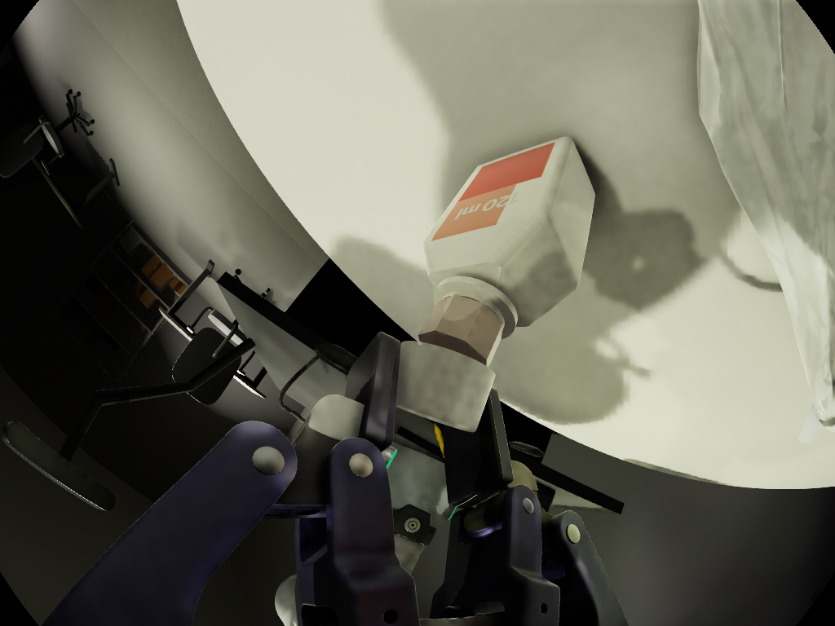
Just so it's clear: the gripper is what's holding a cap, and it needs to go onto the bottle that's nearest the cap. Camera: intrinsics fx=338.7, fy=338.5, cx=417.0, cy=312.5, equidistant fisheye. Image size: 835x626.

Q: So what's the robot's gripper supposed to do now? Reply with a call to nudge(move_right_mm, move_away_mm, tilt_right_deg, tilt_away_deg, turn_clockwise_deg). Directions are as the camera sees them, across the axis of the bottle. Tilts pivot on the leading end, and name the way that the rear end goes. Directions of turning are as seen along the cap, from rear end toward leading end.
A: nudge(0.4, 2.8, -7, -12, 0)
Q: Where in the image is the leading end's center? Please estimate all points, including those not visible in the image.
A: (447, 361)
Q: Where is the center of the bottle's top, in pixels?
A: (452, 355)
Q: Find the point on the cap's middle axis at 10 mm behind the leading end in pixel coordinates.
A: (436, 392)
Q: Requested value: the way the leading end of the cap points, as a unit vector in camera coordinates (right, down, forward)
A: [0.35, -0.89, 0.31]
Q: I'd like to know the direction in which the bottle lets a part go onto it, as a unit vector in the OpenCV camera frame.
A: [0.45, -0.75, 0.48]
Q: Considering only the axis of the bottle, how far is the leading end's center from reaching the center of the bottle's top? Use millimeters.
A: 3.9 mm
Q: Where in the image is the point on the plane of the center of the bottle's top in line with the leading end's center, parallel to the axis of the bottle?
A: (452, 351)
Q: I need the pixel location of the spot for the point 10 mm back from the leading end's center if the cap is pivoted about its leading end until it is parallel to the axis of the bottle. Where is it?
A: (433, 389)
